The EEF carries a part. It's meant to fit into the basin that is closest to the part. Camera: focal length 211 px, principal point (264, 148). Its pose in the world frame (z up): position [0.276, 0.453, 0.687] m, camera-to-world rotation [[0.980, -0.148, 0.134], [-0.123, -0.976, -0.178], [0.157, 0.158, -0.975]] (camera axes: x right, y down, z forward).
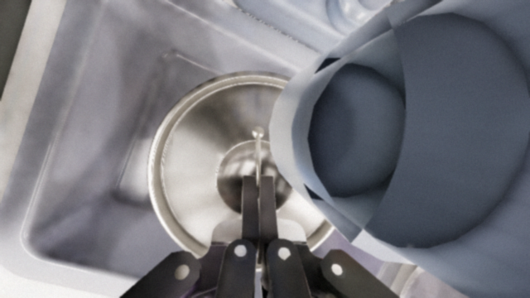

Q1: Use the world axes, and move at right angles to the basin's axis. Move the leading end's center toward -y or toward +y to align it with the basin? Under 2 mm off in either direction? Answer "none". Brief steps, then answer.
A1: Move to the right ≈ -2.2 mm, along [0.98, 0.21, 0.00]
Move further from the camera ≈ 11.8 mm, along [0.21, -0.98, 0.00]
y: -2.2 × 0.21 + 11.8 × -0.98 = -12.0 mm
Answer: -y

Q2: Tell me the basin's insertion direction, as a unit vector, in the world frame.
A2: [0.00, 0.00, -1.00]

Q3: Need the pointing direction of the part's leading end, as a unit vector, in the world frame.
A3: [0.05, -0.02, -1.00]

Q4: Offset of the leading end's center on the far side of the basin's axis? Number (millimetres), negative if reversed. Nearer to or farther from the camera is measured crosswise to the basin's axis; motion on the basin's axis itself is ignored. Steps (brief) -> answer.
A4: Leading end at (255, 174), basin at (257, 191)
Gap along the axis ≈ 2.2 mm
Pushed straight in, it lands at (254, 173)
Its miss has a component of 17.6 px nearer to the camera
Scale that way ≈ 1.5 px/mm
Offset = 17.6 / 1.5 = 11.7 mm
Answer: -11.7

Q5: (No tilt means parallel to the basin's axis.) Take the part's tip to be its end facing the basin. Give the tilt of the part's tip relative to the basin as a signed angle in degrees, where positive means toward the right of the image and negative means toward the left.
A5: +3°

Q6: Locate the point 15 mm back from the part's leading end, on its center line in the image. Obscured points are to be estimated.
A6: (256, 182)

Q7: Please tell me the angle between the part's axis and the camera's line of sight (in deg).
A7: 16

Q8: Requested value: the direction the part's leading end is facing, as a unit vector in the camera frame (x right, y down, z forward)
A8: [-0.10, -0.15, 0.98]
